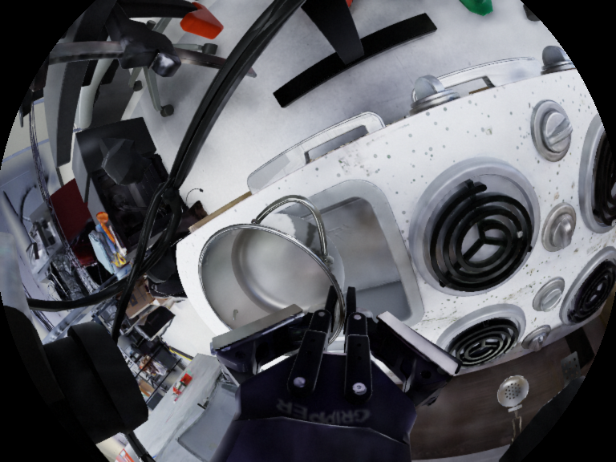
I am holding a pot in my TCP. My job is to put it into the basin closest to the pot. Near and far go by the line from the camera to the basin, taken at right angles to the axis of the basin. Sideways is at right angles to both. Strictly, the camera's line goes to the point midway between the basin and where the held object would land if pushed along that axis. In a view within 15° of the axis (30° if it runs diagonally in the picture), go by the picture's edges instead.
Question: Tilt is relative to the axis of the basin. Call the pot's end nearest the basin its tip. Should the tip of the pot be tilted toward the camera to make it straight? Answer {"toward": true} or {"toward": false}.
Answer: {"toward": true}

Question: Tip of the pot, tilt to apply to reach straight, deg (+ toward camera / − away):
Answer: 9°

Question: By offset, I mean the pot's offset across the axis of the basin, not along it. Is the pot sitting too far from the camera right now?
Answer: No

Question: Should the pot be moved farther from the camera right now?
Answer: Yes
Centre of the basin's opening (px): (300, 290)
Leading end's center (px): (288, 267)
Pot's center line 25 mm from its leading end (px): (279, 279)
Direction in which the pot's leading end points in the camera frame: [0.26, -0.33, 0.91]
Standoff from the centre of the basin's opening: 11.9 mm
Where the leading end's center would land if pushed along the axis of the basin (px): (292, 260)
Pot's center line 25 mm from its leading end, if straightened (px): (277, 282)
